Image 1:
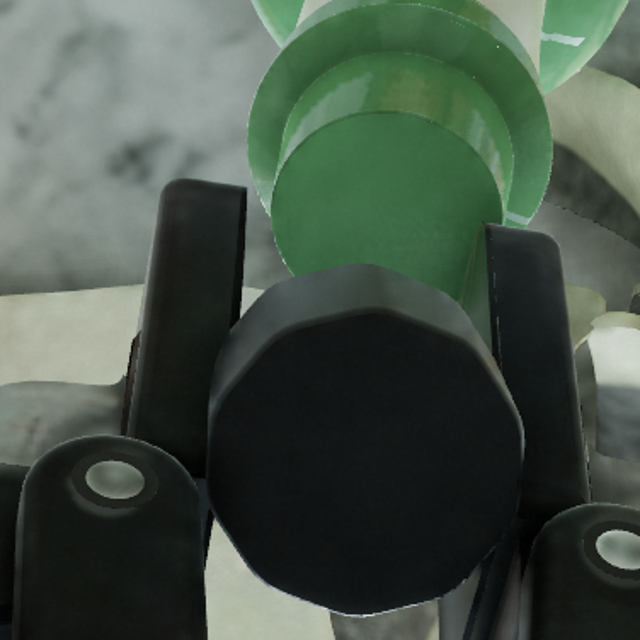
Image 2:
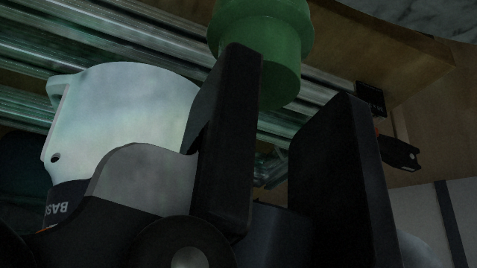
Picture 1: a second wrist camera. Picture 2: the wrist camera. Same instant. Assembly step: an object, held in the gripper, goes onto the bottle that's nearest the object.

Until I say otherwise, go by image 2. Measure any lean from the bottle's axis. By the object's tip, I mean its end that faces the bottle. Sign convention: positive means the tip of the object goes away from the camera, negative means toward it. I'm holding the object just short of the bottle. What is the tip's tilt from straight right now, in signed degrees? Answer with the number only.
-10

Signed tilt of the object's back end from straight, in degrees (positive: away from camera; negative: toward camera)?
+10°

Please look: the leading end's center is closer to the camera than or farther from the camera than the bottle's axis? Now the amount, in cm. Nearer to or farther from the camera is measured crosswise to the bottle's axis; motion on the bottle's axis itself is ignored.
0.16 cm closer

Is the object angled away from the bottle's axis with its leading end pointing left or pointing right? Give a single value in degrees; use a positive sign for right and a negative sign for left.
11

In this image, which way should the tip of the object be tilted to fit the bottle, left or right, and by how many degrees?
Left, 11 degrees

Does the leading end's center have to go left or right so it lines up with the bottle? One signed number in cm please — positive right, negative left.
-0.06

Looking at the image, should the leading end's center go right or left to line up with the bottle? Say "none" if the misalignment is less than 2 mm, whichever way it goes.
none

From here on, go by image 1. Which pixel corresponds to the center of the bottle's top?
(386, 219)

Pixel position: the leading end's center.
(354, 408)

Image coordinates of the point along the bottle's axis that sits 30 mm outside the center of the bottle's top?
(355, 384)

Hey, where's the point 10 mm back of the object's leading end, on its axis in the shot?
(360, 448)

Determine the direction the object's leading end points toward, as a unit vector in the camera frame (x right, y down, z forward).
[-0.08, -0.19, 0.98]

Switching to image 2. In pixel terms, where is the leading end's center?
(257, 210)

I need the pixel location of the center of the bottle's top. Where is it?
(258, 88)

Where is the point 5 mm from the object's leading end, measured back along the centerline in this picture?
(251, 237)

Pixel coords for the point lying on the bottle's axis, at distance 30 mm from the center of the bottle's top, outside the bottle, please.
(254, 210)

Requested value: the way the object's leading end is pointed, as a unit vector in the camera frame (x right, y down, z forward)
[0.23, -0.91, 0.34]

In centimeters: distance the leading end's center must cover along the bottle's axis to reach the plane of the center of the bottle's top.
3.06 cm

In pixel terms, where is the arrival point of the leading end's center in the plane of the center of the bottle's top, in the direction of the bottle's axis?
(260, 84)

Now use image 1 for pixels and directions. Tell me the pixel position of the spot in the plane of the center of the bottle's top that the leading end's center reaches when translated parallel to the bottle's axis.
(385, 237)

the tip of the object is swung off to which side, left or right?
left

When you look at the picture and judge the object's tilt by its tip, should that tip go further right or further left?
The tip should go further right.
